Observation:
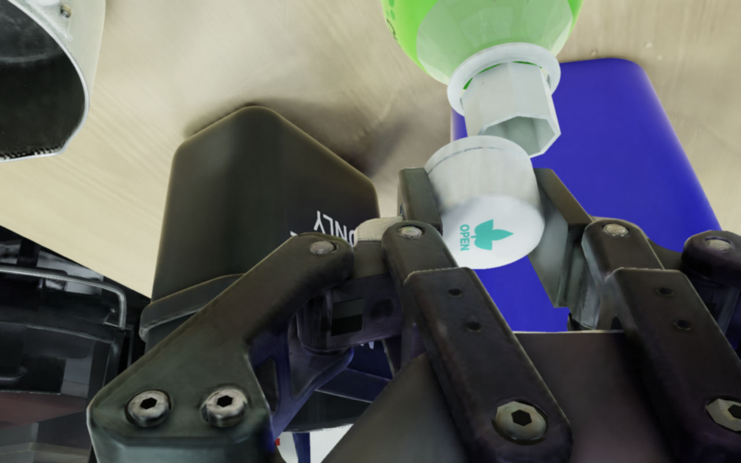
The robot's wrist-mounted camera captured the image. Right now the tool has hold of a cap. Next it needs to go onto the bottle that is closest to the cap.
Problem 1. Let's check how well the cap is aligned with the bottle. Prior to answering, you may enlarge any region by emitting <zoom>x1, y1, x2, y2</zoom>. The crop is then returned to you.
<zoom>340, 10, 630, 300</zoom>
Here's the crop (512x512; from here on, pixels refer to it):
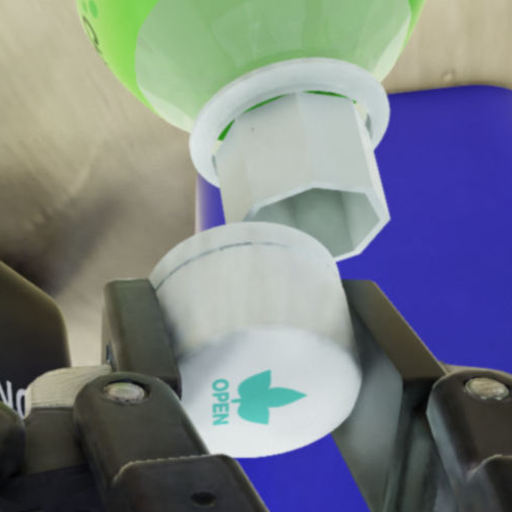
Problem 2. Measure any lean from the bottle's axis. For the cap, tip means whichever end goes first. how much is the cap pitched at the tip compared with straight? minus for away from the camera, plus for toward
-13°
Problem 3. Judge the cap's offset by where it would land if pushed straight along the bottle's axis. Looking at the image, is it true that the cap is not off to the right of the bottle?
Yes
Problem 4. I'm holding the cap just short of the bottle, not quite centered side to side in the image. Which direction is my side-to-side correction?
Rightward.
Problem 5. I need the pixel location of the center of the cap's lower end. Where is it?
(240, 293)
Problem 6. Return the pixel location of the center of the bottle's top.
(308, 230)
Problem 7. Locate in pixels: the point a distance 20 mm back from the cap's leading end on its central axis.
(256, 395)
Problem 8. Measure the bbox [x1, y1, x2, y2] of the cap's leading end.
[143, 220, 338, 357]
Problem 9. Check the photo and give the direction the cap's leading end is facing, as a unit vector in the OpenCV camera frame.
[0.00, -0.78, 0.63]
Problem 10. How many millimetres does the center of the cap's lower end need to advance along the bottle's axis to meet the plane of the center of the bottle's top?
9.2 mm
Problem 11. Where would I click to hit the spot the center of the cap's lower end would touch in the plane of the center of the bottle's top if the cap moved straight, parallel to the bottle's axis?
(232, 243)
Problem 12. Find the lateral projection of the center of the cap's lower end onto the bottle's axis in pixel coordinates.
(318, 280)
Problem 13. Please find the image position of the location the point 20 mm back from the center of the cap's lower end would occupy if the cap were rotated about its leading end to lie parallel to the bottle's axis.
(260, 411)
